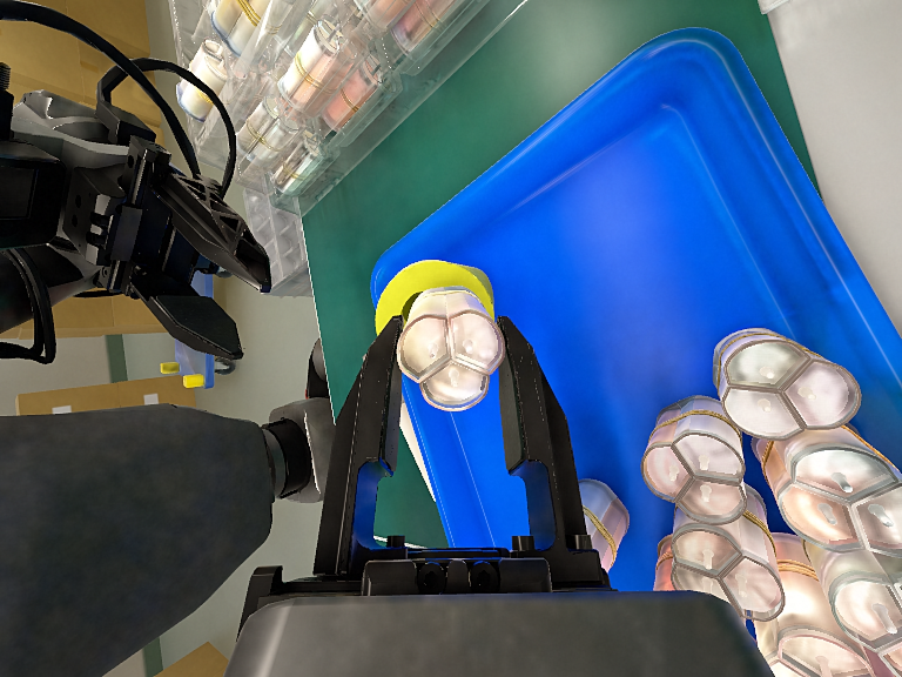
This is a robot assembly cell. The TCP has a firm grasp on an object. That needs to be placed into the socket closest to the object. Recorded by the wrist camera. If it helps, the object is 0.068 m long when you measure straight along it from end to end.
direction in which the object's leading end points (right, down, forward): [-0.03, -0.23, 0.97]
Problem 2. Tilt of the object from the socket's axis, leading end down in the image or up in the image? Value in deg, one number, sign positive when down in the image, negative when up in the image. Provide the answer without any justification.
1
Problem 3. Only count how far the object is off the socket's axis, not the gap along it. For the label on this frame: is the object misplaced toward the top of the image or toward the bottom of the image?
Top
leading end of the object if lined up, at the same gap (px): (438, 329)
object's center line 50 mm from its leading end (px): (450, 348)
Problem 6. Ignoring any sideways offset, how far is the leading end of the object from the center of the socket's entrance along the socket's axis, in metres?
Unclear from nearly end-on: about 0.0110 to 0.0310 m. A side view would settle it.
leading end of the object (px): (447, 322)
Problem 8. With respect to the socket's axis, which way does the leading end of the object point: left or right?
right
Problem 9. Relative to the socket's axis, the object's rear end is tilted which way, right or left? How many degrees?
left, 4°
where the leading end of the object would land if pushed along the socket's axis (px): (445, 315)
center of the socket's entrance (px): (436, 322)
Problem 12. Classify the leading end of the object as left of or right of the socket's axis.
right
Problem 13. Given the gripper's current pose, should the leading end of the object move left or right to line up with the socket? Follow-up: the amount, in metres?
left, 0.0049 m
